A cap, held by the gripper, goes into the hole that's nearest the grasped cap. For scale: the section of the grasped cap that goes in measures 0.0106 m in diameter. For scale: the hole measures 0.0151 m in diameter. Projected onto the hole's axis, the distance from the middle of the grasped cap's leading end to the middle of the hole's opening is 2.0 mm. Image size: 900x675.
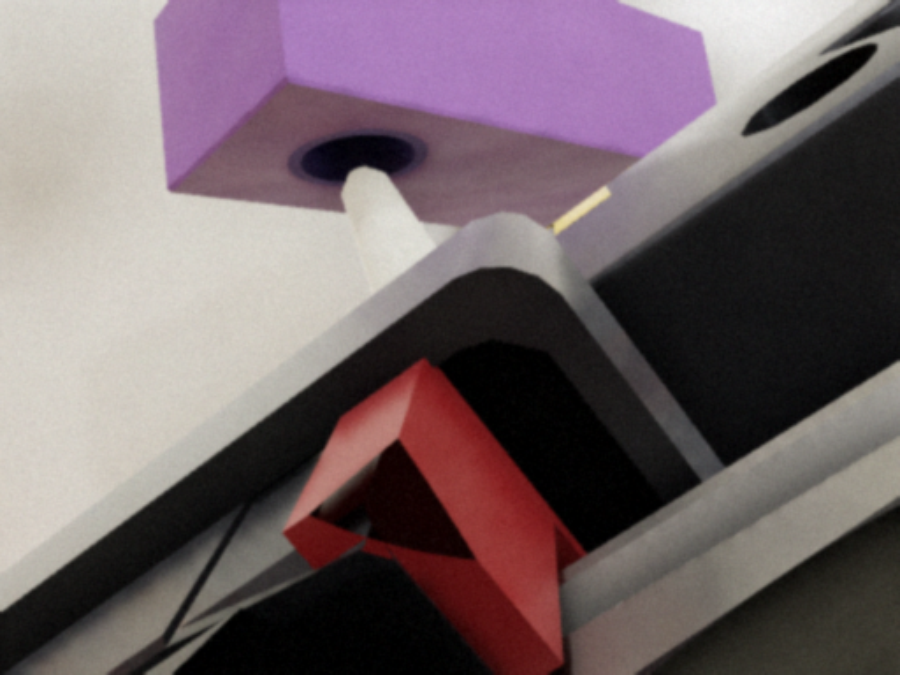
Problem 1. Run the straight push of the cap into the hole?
Not yet. Swing the cap's tail end 18° left and 4° farther from the camera, pivoting on its leading end. Then guide it straight in.
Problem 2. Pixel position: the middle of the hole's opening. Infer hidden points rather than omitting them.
(358, 159)
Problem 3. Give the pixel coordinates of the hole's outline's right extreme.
(415, 153)
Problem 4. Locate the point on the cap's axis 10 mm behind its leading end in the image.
(389, 237)
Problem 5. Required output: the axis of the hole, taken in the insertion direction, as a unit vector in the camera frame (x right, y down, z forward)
[-0.14, -0.97, 0.20]
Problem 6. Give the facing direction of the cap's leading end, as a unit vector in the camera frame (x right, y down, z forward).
[-0.43, -0.87, 0.23]
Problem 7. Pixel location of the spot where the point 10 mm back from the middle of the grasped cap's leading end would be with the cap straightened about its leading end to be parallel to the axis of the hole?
(366, 245)
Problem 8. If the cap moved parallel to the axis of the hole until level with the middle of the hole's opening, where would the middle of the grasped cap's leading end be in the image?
(356, 158)
